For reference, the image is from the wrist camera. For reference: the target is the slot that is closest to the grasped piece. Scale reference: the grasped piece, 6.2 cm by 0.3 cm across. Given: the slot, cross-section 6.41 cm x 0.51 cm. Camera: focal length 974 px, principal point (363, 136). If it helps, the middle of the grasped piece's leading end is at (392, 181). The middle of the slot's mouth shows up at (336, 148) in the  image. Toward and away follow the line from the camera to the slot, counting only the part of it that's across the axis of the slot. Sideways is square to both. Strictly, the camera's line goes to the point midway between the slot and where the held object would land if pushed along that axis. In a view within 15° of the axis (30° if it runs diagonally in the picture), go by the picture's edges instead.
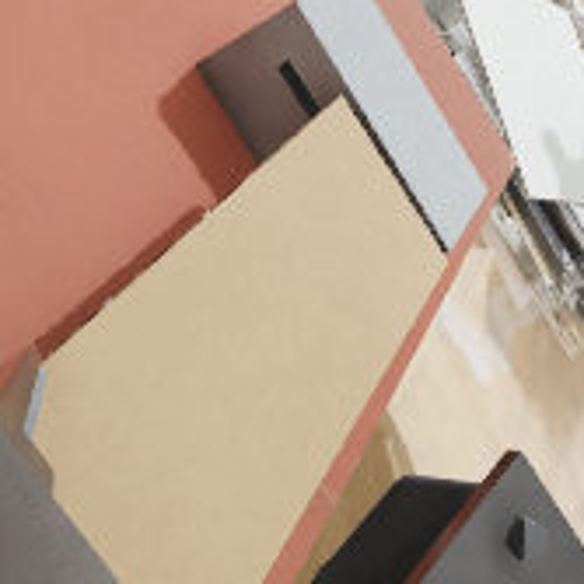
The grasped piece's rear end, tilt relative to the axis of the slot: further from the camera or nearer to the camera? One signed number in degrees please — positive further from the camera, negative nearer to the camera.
+0.1

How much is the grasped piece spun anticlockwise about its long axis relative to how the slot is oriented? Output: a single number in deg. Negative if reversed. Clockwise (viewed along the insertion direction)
+0.8

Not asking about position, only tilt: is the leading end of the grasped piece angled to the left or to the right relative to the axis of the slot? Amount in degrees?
0.6° left

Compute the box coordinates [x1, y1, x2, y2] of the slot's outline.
[276, 59, 394, 234]

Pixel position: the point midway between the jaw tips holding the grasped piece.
(102, 566)

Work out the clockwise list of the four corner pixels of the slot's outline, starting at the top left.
(276, 66), (288, 59), (394, 229), (381, 234)

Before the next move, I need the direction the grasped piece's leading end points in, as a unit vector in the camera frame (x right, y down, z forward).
[0.36, -0.37, 0.86]

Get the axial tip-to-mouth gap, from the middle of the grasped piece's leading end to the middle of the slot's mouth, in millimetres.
7

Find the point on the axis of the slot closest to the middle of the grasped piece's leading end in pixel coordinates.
(327, 157)

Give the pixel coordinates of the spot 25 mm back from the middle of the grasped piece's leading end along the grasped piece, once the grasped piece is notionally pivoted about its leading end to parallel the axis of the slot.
(362, 217)

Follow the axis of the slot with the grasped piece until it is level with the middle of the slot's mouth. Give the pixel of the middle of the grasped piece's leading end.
(400, 172)
